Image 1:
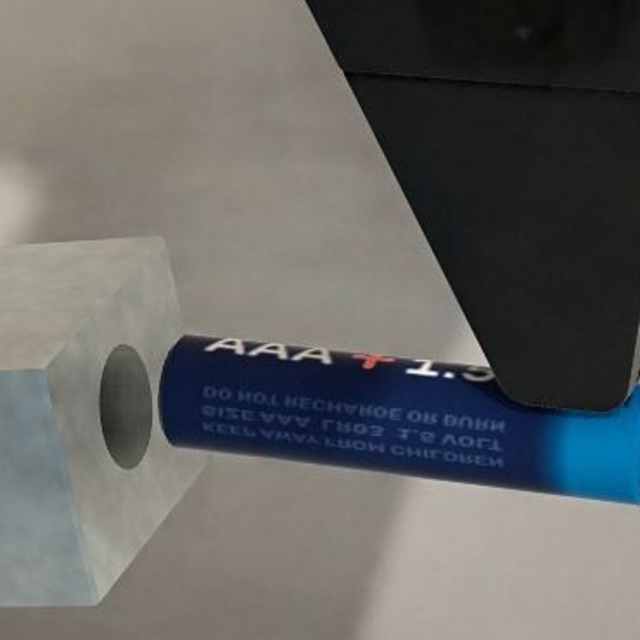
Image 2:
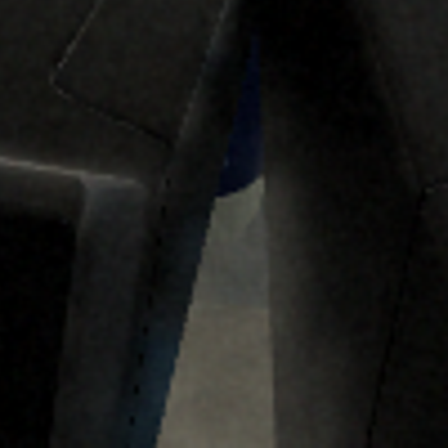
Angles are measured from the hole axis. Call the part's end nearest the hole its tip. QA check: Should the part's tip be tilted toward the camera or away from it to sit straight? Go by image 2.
The tip should be tilted 9° away from the camera.
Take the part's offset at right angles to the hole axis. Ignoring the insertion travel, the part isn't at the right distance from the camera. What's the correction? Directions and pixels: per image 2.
Move it farther from the camera.
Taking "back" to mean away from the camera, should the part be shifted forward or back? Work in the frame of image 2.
back
